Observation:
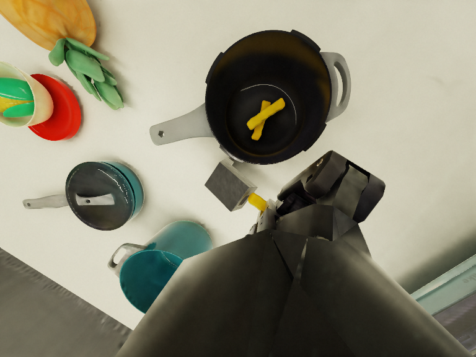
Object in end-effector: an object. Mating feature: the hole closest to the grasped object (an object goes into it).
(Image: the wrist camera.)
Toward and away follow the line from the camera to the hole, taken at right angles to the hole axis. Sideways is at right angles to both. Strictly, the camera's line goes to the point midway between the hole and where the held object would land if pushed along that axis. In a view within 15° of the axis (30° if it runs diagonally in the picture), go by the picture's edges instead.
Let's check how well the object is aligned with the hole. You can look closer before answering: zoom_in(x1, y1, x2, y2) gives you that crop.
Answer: zoom_in(190, 140, 290, 240)
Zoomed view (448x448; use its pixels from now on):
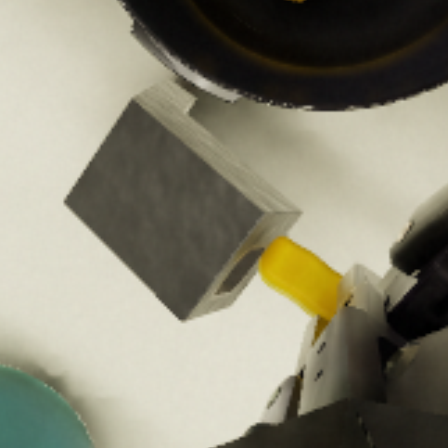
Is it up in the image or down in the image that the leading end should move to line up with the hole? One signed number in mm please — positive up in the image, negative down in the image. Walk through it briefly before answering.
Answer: Leading end at [265, 249], hole at [240, 271]
Gap along the axis ≈ 2.5 mm
Pushed straight in, it lands at [258, 242]
Its miss has a component of 33.1 px up in the image
Scale that way ≈ 3.87 px/mm
Offset = 33.1 / 3.87 = 8.6 mm
Answer: -8.6
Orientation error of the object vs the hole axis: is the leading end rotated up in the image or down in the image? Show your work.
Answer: Leading end at [265, 249]
20 mm back along its center line: [328, 299]
If it were straight, that would be at [325, 302]
The difference has a component of 4.6 px up in the image
At about 4.08 px/mm, that's 4.6 / 4.08 = 1.1 mm
Its back end leans asin(1.1 / 20) = 3° that way, so its leading end points down in the image
Answer: Down
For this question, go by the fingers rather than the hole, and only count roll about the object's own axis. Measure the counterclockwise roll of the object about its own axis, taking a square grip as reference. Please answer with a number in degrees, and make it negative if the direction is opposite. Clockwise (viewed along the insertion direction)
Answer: -25
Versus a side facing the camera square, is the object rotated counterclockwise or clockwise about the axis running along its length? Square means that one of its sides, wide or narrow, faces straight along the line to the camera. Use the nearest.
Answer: Clockwise
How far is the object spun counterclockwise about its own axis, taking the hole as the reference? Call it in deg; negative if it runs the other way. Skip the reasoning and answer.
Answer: -25
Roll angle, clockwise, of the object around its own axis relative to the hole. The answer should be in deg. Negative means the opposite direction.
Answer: 25
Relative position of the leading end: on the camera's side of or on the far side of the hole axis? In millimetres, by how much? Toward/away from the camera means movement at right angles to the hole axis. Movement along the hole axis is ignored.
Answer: Can't tell exactly from this view: somewhere between 12.0 mm to the camera's side and 1.0 mm to the far side. A closer look or another angle would help.
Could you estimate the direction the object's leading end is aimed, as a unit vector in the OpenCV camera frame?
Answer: [-0.76, -0.59, 0.27]
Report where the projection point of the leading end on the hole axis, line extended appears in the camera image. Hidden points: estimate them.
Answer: [247, 277]
